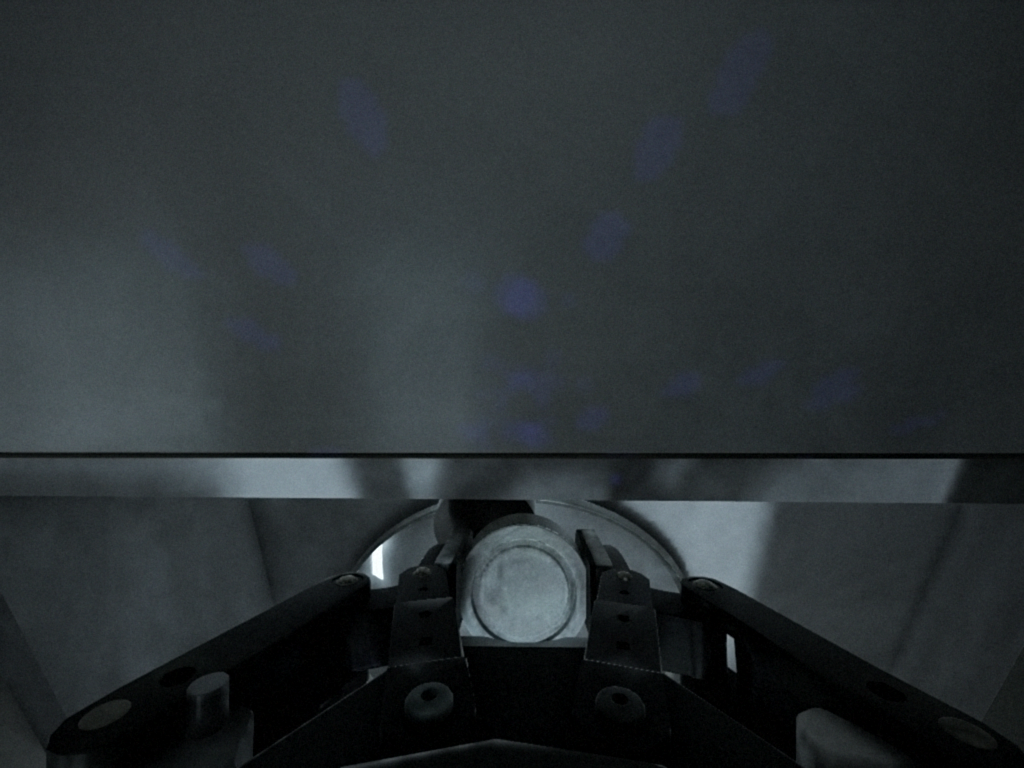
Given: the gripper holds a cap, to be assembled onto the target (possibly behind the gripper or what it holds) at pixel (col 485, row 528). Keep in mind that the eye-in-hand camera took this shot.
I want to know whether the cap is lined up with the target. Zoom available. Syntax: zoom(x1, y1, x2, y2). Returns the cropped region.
zoom(290, 400, 620, 730)
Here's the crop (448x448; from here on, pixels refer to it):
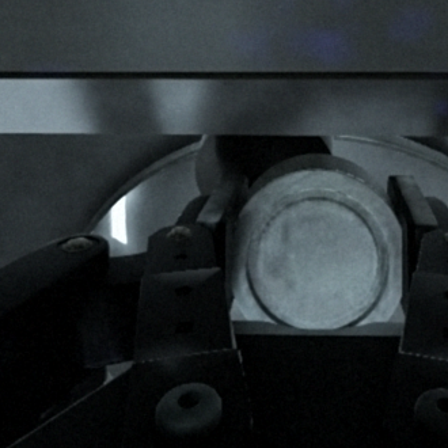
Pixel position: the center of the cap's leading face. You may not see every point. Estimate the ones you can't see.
(316, 237)
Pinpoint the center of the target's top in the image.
(265, 174)
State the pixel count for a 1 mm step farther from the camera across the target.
2.9
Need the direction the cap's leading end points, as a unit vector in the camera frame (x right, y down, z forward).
[0.01, 0.04, 1.00]
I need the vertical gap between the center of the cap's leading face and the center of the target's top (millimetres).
24.2
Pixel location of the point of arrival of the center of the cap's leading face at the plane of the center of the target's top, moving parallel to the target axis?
(315, 171)
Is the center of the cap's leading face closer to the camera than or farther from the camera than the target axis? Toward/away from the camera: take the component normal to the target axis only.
closer
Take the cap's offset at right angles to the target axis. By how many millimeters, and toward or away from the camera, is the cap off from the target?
1.6 mm toward the camera.
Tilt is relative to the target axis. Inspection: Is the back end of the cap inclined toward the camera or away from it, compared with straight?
The back end is inclined 22° toward the camera.
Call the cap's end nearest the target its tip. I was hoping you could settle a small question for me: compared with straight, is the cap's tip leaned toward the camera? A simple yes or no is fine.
No
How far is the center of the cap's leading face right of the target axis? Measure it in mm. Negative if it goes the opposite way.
14.1
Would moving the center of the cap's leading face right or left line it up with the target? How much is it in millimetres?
14.1 mm left
